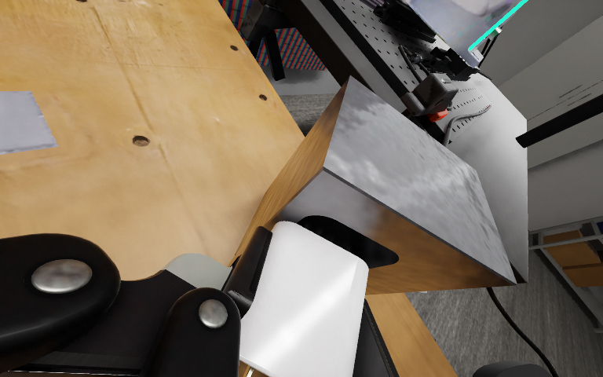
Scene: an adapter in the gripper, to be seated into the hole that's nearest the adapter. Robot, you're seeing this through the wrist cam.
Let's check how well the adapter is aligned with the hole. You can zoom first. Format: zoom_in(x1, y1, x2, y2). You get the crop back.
zoom_in(190, 77, 490, 377)
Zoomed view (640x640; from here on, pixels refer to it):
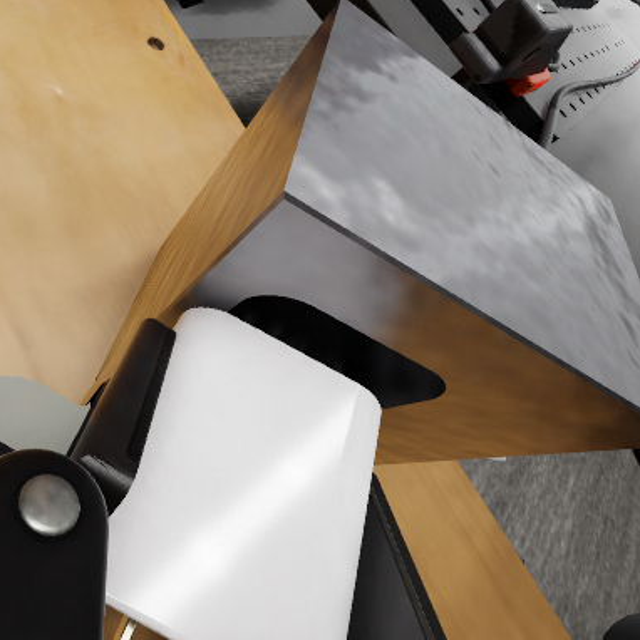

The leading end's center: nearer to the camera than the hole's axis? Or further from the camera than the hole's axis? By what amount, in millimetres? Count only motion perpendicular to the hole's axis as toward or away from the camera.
Further, 4.2 mm

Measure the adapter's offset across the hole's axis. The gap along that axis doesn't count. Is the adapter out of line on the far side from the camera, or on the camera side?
On the far side from the camera, 4.2 mm.

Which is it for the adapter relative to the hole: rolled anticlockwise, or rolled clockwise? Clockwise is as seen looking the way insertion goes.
Anticlockwise

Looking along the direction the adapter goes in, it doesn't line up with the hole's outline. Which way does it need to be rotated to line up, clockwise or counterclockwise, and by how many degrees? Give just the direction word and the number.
clockwise 11

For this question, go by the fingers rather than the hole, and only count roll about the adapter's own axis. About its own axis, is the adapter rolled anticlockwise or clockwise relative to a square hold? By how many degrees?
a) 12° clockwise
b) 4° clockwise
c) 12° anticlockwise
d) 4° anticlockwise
c

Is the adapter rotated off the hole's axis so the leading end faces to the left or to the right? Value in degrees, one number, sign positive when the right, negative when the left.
6

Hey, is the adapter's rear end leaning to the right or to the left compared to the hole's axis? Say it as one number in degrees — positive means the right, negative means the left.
-6

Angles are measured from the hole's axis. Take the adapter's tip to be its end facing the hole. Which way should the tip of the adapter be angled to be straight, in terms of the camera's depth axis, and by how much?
Toward the camera, 7°

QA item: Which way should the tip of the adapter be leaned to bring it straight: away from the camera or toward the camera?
The tip should be leaned 7° toward the camera.

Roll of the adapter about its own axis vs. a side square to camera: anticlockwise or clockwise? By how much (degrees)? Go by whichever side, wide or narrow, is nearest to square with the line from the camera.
Clockwise, 12°
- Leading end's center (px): (268, 375)
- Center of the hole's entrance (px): (323, 360)
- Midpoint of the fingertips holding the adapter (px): (232, 427)
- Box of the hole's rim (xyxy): [211, 295, 445, 409]
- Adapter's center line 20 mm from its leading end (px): (231, 477)
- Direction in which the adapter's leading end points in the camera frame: [0.36, -0.65, 0.66]
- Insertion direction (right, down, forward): [0.27, -0.75, 0.60]
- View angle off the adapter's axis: 63°
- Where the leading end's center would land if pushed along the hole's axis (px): (273, 356)
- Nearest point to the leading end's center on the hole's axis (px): (320, 380)
